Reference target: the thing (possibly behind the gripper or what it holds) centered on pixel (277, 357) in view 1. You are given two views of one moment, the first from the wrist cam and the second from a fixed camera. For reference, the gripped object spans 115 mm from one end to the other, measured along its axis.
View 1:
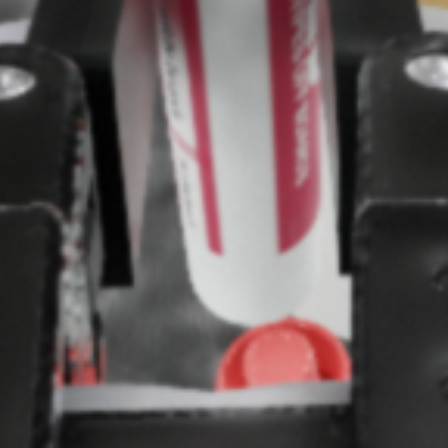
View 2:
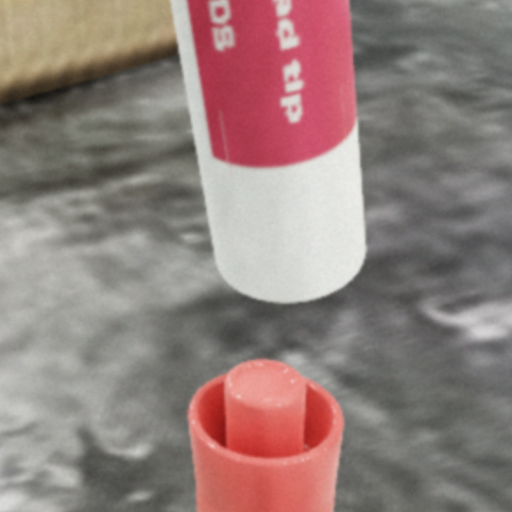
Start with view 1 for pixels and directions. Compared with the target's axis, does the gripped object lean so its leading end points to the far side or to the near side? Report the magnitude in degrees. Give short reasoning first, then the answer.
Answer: If it were straight, the gripped object would be seen about 36° from end-on
It's seen about 26° from end-on
Its back end leans 36 - 26 = 10° to the near side, so its leading end points to the far side
So: 10° to the far side
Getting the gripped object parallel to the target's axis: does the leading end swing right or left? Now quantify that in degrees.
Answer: 5° right
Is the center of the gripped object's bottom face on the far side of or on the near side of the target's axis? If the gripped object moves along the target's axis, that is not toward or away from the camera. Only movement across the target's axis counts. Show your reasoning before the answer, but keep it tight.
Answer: View 1: leading end at (255,265), target at (277,357)
View 2: leading end at (289,255), target at (264,380)
Let g be the gap along the axis, d the offset away from view 1's camera, and s the offset to the right in view 1
s ≈ 0.6 mm
In view 1 it looks 11.8 mm out along the axis: 0.55 g + 0.84 d = 11.8
In view 2 it looks 14.3 mm out along the axis: 0.8 g + 0.33 d - 0.49 s = 14.3
Solving: g = 17.1 mm, d = 2.9 mm
So: Far side
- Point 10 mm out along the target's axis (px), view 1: (265,316)
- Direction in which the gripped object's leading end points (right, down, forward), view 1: [0.00, 0.63, 0.78]
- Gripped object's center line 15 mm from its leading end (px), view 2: (277,150)
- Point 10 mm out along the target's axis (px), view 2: (265,311)
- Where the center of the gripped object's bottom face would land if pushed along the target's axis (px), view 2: (288,376)
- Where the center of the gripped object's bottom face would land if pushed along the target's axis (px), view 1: (276,338)
